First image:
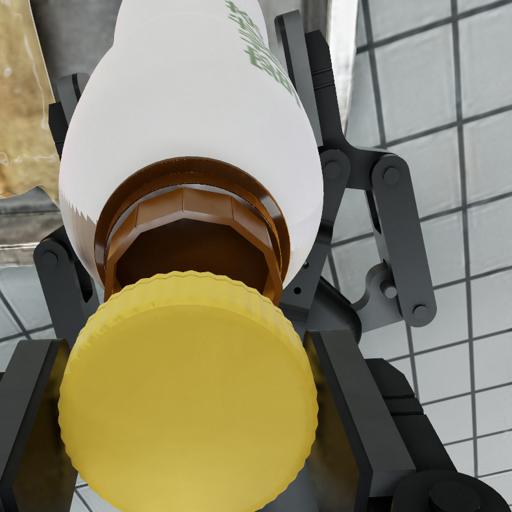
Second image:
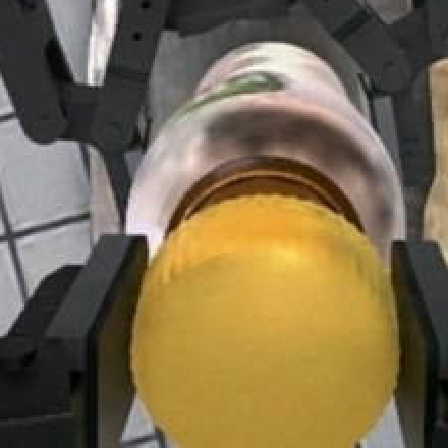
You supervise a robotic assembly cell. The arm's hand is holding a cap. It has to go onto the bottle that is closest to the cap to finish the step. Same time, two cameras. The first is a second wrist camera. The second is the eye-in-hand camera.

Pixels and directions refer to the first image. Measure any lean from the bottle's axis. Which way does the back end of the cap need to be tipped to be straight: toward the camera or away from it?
The back end needs to be tipped away from the camera.

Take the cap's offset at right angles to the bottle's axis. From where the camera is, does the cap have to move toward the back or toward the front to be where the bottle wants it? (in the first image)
front

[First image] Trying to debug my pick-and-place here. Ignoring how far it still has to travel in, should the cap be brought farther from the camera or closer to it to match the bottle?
Closer

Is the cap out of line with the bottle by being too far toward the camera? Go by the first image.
No
